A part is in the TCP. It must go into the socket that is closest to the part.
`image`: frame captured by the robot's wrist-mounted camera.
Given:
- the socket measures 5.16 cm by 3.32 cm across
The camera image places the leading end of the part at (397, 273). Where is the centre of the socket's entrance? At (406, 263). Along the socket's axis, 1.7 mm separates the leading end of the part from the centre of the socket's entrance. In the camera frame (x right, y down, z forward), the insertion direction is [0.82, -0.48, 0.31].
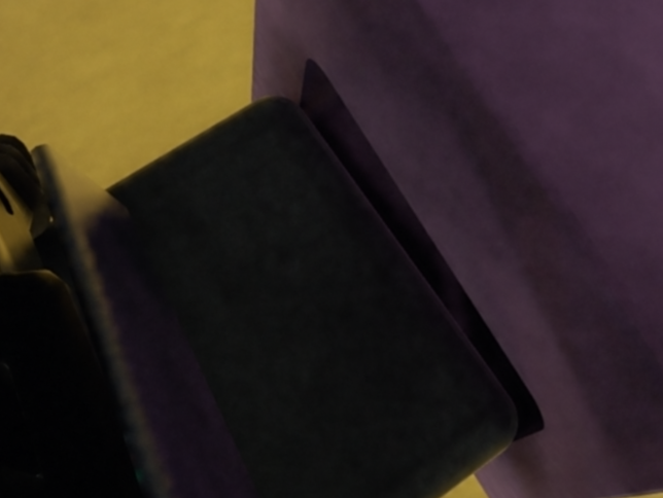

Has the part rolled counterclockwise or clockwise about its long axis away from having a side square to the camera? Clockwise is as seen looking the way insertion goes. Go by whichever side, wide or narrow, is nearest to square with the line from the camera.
counterclockwise
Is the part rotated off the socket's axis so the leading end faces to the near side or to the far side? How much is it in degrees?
near side, 1°
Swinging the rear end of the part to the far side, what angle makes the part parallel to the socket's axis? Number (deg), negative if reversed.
-1
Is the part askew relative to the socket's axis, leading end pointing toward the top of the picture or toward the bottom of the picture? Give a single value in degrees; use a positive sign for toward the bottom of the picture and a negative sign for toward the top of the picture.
-3
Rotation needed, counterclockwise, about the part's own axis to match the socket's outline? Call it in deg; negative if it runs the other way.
-1
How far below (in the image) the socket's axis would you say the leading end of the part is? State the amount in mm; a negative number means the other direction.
0.4
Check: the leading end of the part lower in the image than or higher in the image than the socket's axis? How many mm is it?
lower, 0.4 mm
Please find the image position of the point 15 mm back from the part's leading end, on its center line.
(297, 341)
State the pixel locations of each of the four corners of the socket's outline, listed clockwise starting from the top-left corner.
(308, 47), (552, 426), (492, 450), (294, 138)
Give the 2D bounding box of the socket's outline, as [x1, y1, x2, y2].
[294, 47, 552, 450]
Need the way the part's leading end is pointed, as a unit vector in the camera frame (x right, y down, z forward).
[0.80, -0.53, 0.29]
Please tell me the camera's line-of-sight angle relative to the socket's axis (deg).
77°
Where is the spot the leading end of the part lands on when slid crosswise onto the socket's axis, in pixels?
(395, 270)
